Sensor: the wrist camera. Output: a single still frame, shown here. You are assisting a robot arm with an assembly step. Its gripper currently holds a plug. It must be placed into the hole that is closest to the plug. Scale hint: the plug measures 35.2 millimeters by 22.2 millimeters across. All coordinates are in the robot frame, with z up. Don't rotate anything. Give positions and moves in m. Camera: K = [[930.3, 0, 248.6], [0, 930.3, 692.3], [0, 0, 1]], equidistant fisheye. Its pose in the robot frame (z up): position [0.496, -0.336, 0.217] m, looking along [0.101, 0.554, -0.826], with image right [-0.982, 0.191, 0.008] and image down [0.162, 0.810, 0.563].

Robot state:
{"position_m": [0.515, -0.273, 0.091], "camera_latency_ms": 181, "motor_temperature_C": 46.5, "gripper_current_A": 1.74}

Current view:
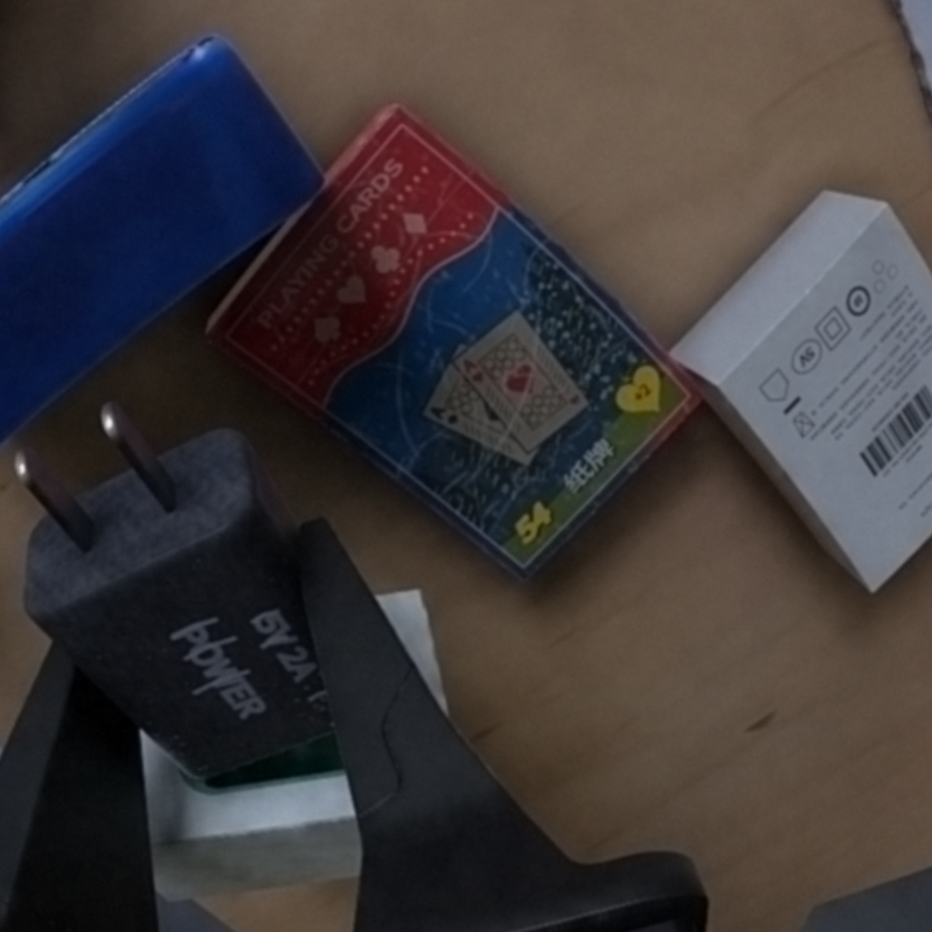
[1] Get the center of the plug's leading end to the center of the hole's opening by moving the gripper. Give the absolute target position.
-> [0.513, -0.267, 0.087]
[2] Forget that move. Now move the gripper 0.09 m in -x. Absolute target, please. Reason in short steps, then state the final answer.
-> Now at [0.515, -0.273, 0.091]
Move by [-0.090, 0.000, 0.000]
x: 0.515 - 0.090 = 0.425
y: -0.273 + 0.000 = -0.273
z: 0.091 + 0.000 = 0.091
Answer: [0.425, -0.273, 0.091]
